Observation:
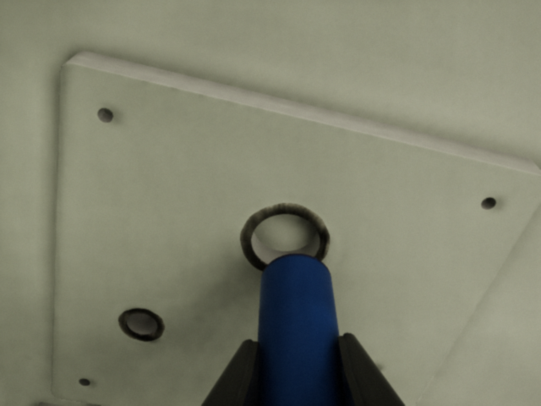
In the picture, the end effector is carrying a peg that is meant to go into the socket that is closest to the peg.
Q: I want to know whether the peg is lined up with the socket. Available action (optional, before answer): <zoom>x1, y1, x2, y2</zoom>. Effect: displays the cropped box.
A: <zoom>150, 80, 470, 400</zoom>
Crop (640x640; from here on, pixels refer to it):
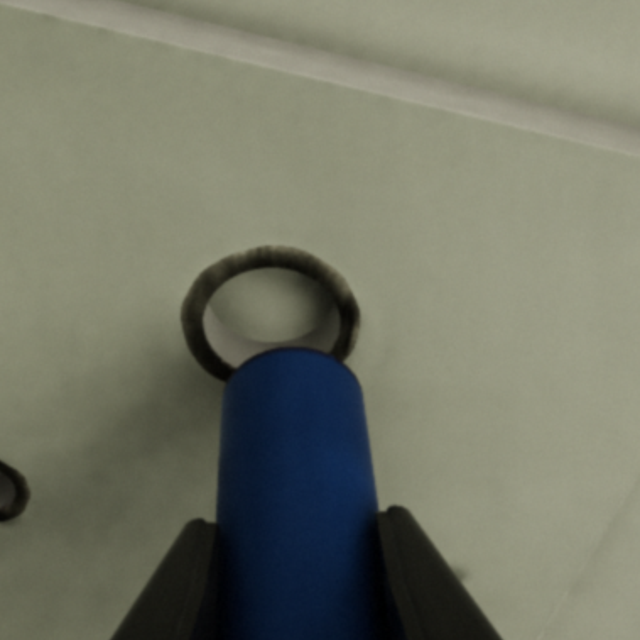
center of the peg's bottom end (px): (292, 401)
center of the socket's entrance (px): (271, 325)
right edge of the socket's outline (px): (340, 324)
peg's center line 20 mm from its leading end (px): (298, 537)
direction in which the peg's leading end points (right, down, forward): [0.01, -0.51, 0.86]
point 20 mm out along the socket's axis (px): (271, 434)
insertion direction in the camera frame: [0.02, -0.52, 0.85]
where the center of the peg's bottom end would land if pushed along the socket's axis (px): (289, 314)
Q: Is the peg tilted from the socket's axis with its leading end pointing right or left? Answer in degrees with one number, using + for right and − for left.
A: -0.6
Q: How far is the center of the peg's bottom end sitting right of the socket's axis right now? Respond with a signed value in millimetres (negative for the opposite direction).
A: +2.3
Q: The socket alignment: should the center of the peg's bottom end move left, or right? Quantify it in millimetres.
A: 2.3 mm left
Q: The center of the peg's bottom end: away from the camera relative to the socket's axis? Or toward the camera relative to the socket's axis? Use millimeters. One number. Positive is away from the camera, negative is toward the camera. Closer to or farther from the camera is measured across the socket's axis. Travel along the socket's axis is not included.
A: -1.7
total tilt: 1.2°
